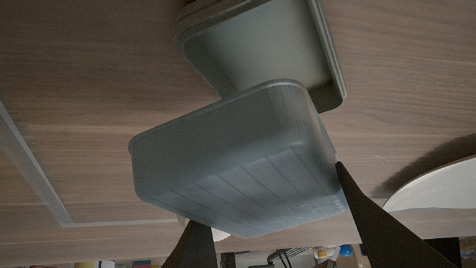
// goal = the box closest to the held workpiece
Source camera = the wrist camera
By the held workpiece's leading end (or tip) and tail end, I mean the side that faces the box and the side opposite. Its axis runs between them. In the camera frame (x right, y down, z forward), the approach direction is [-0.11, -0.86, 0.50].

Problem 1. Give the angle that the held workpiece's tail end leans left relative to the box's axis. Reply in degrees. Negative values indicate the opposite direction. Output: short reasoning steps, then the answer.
Leading end at (255, 161)
20 mm back along its center line: (263, 198)
If it were straight, that would be at (261, 198)
The difference has a component of 2.3 px right
At about 2.05 px/mm, that's 2.3 / 2.05 = 1.1 mm
Its tail end leans asin(1.1 / 20) = 3° that way, so its leading end points left
Answer: -3
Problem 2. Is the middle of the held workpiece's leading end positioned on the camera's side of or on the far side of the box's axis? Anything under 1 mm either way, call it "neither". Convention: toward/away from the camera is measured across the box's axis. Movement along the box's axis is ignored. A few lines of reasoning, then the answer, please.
Leading end at (255, 161), box at (274, 80)
Gap along the axis ≈ 56.9 mm
Pushed straight on, it lands at (242, 75)
Its miss has a component of 10.4 px towards the camera
Scale that way ≈ 1.03 px/mm
Offset = 10.4 / 1.03 = 10.1 mm
Answer: Camera's side
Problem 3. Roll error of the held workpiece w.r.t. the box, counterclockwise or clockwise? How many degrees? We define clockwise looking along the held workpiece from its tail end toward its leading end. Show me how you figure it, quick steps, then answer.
Across its leading end, its midline runs from (190, 184) to (328, 136)
Matched to the box, that would run from (190, 184) to (328, 136)
So it's rolled about 0°
Answer: 0°
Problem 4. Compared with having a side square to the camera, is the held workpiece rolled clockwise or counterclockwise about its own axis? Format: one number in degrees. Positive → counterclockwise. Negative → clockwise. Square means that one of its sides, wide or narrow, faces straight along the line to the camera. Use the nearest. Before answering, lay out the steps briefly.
Across its leading end, its midline runs from (190, 184) to (328, 136)
Square to the camera, that would run from (182, 177) to (329, 145)
So it's rolled about 16° counterclockwise
Answer: +16
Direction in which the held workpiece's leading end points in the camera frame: [-0.17, -0.85, 0.49]
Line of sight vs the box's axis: 52°
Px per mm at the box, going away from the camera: 1.0
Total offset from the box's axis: 21.1 mm
